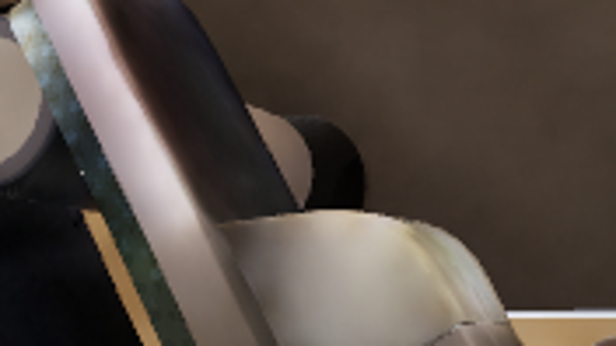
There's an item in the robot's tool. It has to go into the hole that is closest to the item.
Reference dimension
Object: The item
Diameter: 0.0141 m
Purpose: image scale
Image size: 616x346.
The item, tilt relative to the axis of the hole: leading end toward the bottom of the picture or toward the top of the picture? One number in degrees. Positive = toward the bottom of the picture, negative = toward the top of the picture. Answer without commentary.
1
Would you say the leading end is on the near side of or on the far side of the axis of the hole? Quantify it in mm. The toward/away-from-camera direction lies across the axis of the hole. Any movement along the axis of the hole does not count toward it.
4 mm to the far side
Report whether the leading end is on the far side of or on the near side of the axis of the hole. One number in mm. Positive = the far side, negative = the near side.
4
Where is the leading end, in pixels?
(259, 177)
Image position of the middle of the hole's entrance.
(296, 187)
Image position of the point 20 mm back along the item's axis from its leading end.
(173, 153)
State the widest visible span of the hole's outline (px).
146
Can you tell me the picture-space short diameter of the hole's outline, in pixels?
133
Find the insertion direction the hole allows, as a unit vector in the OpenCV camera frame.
[0.41, 0.13, 0.90]
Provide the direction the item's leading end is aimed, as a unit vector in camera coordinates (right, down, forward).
[0.42, 0.14, 0.90]
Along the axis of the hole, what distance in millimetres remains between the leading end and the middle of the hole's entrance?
2 mm
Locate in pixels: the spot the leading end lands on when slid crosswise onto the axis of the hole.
(287, 185)
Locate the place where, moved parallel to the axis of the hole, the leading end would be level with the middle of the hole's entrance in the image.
(268, 179)
